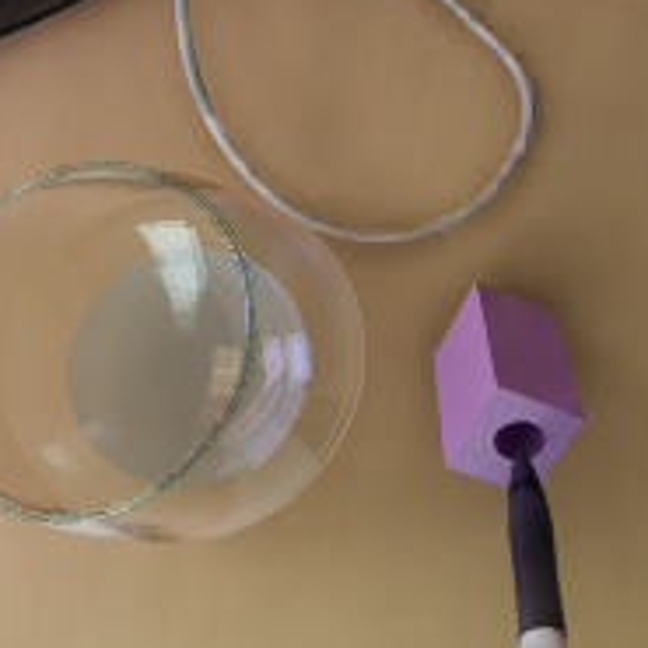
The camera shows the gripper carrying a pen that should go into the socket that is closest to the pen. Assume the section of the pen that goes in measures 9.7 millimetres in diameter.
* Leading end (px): [519, 448]
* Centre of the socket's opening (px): [519, 441]
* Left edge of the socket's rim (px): [494, 445]
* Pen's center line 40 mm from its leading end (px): [538, 595]
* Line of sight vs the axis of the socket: 37°
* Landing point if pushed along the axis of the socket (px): [518, 442]
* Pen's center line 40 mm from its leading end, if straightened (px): [542, 570]
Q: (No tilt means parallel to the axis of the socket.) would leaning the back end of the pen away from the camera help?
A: no
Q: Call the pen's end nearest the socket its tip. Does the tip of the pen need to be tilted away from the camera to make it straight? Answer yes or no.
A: yes
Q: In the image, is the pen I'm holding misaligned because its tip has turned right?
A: Yes
